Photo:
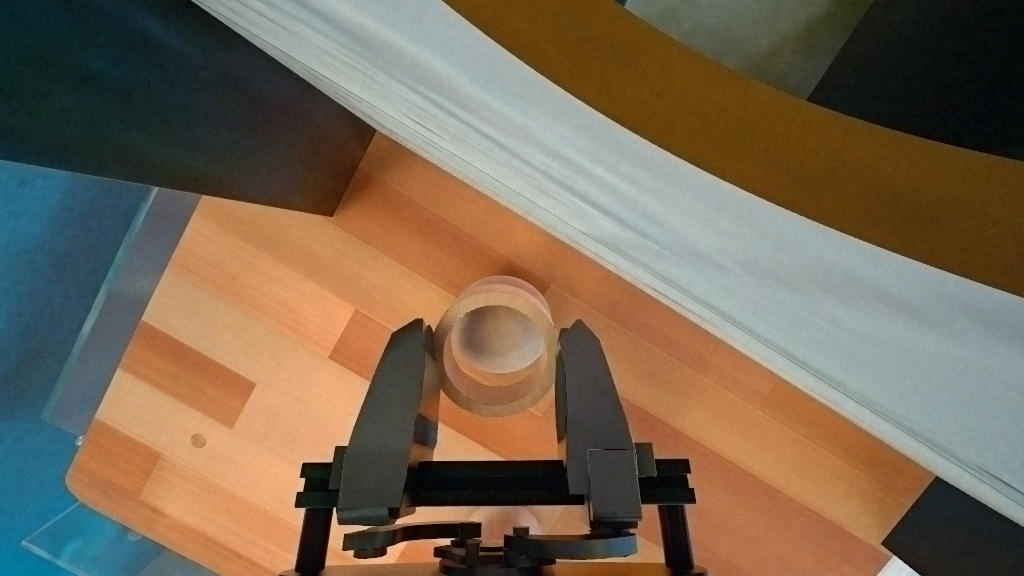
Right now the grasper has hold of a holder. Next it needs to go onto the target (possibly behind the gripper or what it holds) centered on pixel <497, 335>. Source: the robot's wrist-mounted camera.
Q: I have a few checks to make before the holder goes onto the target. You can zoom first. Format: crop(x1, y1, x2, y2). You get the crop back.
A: crop(400, 240, 590, 430)
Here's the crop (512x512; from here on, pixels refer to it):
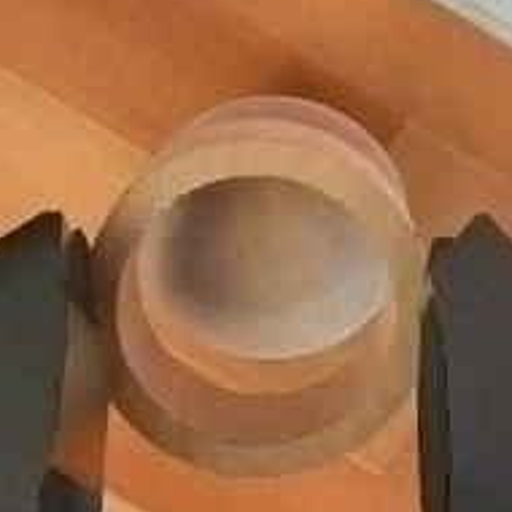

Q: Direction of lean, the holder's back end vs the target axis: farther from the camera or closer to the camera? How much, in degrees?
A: 0°

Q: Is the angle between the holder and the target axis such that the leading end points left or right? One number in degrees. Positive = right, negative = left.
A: 0

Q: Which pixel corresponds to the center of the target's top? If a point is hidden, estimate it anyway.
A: (263, 258)

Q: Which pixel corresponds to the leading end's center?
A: (262, 275)

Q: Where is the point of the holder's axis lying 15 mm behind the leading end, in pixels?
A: (256, 311)

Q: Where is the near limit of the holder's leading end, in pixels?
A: (288, 120)

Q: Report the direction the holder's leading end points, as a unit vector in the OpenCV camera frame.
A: [0.01, -0.15, 0.99]

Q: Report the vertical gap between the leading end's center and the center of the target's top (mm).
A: 9.4 mm

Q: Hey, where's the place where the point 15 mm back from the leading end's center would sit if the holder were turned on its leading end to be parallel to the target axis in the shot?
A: (256, 311)

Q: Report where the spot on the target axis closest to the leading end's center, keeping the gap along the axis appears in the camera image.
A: (260, 277)

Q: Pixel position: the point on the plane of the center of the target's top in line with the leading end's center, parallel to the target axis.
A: (265, 256)
